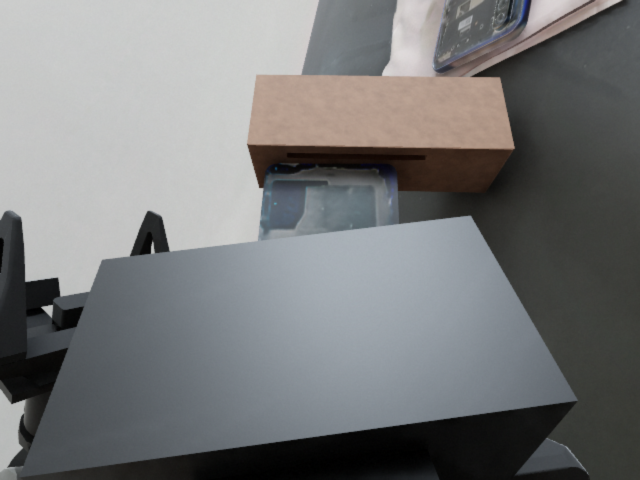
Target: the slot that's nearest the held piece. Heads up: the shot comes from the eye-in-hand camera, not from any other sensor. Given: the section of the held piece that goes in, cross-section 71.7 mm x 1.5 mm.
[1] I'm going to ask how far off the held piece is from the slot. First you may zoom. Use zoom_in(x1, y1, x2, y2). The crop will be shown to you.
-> zoom_in(140, 0, 480, 340)
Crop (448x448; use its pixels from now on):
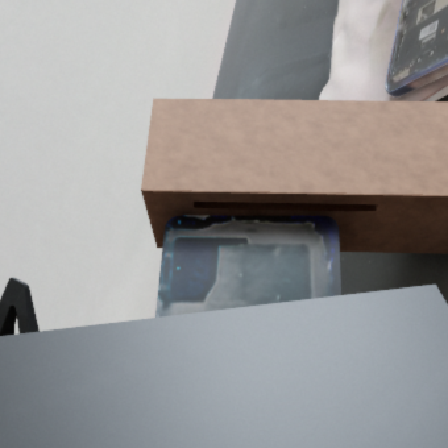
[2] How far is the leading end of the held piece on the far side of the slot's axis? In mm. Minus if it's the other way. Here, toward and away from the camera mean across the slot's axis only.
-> +4.7
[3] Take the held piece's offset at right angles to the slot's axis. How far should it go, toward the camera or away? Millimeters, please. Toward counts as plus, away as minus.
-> +4.7 mm
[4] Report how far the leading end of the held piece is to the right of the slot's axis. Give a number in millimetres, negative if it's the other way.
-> -14.2
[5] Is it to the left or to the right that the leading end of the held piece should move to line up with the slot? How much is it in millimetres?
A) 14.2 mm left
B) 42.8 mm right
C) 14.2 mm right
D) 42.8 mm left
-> C
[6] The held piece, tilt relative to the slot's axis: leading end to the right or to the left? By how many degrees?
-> left, 1°
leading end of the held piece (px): (250, 215)
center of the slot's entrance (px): (284, 206)
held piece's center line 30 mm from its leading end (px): (249, 278)
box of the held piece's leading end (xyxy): [172, 214, 328, 216]
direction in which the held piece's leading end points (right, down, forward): [0.02, -0.91, 0.42]
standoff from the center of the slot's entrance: 1.0 mm
